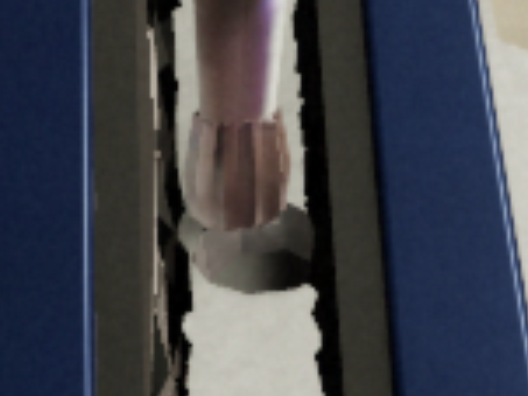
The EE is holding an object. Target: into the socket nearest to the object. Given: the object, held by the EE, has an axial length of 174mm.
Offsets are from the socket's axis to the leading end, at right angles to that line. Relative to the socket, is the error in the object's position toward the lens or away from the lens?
Away from the lens

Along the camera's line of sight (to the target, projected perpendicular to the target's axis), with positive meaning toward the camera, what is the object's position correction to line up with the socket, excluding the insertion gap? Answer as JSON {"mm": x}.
{"mm": 2.0}

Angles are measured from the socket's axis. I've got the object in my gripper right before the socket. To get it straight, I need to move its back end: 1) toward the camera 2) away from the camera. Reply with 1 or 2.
1

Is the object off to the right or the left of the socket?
It's off to the left.

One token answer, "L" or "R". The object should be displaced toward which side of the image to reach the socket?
R
